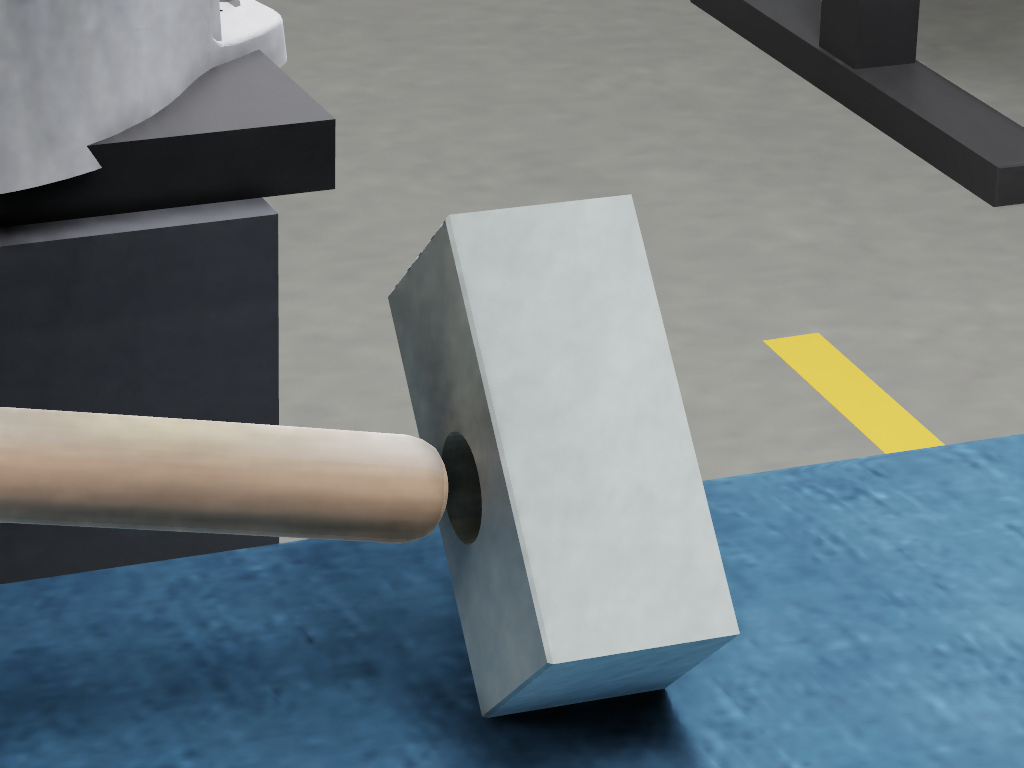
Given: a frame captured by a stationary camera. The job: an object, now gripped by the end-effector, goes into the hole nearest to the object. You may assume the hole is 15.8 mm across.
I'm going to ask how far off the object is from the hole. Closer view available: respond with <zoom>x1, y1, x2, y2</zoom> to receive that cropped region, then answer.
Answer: <zoom>80, 238, 610, 768</zoom>
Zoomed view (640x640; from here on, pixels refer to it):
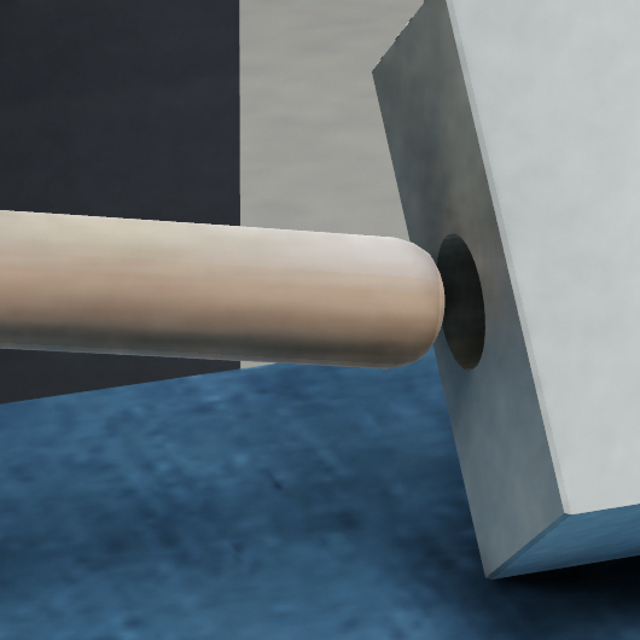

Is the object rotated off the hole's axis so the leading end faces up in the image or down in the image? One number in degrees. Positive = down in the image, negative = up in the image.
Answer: 10

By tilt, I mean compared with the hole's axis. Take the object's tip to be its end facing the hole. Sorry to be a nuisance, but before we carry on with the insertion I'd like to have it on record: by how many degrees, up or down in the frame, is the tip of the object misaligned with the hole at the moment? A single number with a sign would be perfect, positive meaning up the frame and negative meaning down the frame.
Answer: -10°

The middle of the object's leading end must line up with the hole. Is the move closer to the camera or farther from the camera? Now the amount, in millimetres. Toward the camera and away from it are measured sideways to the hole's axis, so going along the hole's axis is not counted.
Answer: 0.0 mm

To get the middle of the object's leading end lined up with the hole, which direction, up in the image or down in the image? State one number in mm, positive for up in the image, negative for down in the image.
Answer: 0.0

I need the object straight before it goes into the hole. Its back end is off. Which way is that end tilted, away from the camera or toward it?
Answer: Toward the camera.

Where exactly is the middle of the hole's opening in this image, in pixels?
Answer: [460, 301]

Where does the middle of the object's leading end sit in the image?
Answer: [430, 305]

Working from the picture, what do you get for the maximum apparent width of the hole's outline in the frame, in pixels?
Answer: 137 px

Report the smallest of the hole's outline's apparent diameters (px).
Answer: 45 px

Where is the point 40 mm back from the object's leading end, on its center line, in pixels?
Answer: [91, 286]

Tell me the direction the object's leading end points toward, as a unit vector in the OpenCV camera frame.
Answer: [0.91, 0.07, 0.41]

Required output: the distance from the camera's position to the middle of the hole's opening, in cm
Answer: 46.7 cm

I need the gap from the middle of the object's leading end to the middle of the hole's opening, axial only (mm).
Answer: 3.5 mm

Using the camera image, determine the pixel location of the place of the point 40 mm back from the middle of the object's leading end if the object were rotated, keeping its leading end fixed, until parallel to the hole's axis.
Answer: [86, 354]

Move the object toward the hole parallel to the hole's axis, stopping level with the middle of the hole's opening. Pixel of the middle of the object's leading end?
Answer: [460, 301]

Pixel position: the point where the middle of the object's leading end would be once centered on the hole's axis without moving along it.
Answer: [431, 306]
